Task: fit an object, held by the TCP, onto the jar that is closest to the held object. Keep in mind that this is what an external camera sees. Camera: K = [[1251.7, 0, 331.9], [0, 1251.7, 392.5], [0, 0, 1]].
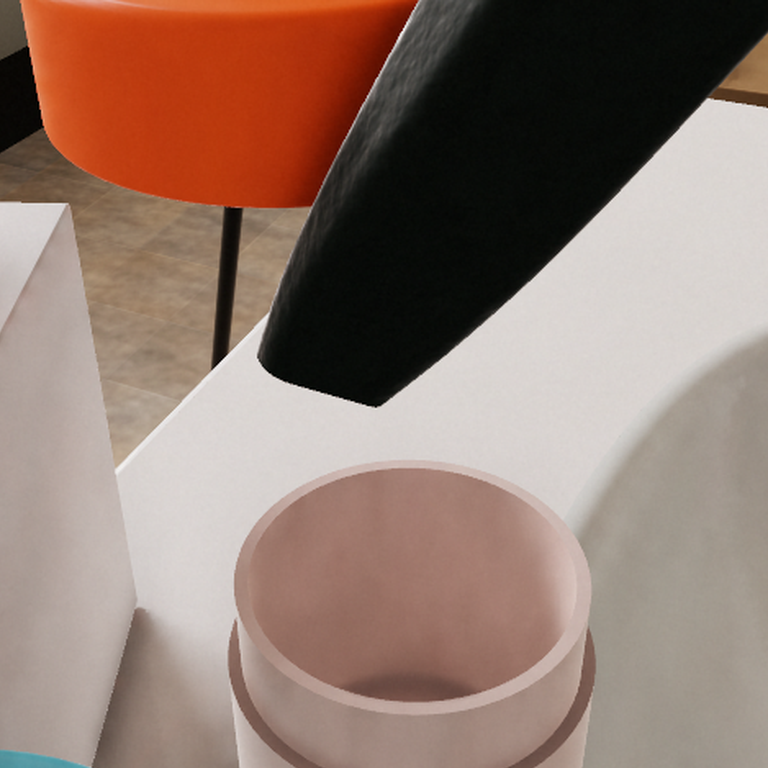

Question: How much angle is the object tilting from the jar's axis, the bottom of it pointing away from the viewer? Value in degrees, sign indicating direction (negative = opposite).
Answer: -1
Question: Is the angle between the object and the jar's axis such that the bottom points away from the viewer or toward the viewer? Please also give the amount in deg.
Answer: 1° toward
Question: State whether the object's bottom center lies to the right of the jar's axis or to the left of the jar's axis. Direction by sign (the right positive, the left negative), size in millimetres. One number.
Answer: -12.6
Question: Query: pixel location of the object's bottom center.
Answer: (300,92)
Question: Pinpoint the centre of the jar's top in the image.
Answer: (411,572)
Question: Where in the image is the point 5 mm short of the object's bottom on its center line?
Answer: (297,47)
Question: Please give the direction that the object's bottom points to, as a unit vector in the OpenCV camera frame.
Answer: [0.04, 0.81, 0.58]
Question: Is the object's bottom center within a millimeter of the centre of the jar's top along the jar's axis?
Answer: no
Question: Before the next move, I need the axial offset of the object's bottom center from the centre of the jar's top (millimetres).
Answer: 72.1
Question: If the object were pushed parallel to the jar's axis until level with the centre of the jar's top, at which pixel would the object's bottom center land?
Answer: (322,571)
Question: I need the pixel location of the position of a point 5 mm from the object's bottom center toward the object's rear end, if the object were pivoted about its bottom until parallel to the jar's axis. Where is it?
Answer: (297,48)
